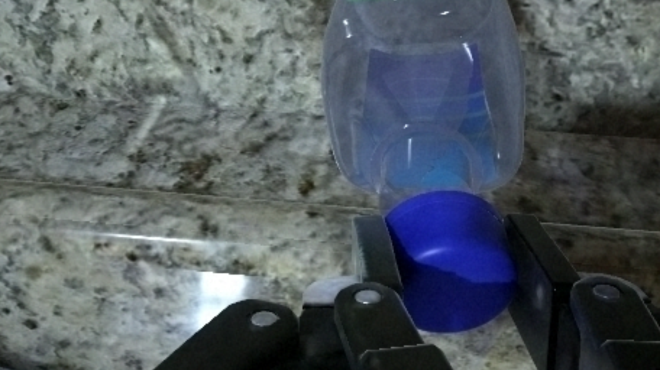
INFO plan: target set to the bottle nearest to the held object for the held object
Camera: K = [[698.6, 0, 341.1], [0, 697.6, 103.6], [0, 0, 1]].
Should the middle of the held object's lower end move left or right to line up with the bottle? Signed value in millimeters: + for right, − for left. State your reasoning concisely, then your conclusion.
Leading end at [439, 236], bottle at [426, 205]
Gap along the axis ≈ 15.2 mm
Pushed straight on, it lands at [438, 197]
Its miss has a component of 12.3 px right
Scale that way ≈ 3.84 px/mm
Offset = 12.3 / 3.84 = 3.2 mm
Final answer: -3.2

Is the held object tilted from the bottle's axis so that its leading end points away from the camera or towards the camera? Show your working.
If it were straight, the held object would be seen about 42° from end-on
It's seen about 46° from end-on
Its rear end leans 46 - 42 = 4° away from the camera, so its leading end points towards the camera
Final answer: towards

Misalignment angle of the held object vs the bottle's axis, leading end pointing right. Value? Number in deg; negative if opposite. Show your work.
Leading end at [439, 236]
10 mm back along its center line: [446, 268]
If it were straight, that would be at [441, 266]
The difference has a component of 5.4 px right
At about 4.38 px/mm, that's 5.4 / 4.38 = 1.2 mm
Its rear end leans asin(1.2 / 10) = 7° that way, so its leading end points left
Final answer: -7

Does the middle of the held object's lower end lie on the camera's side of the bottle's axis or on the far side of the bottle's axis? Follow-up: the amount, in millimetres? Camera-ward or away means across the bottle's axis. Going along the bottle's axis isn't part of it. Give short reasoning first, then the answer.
Leading end at [439, 236], bottle at [426, 205]
Gap along the axis ≈ 15.2 mm
Pushed straight on, it lands at [438, 197]
Its miss has a component of 8.3 px towards the camera
Scale that way ≈ 2.97 px/mm
Offset = 8.3 / 2.97 = 2.8 mm
Final answer: 2.8 mm to the camera's side

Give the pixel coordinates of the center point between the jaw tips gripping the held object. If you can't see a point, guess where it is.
[440, 252]

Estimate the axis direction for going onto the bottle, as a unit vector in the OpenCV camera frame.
[0.10, -0.52, 0.85]

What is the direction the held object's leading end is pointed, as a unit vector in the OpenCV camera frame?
[-0.03, -0.56, 0.83]
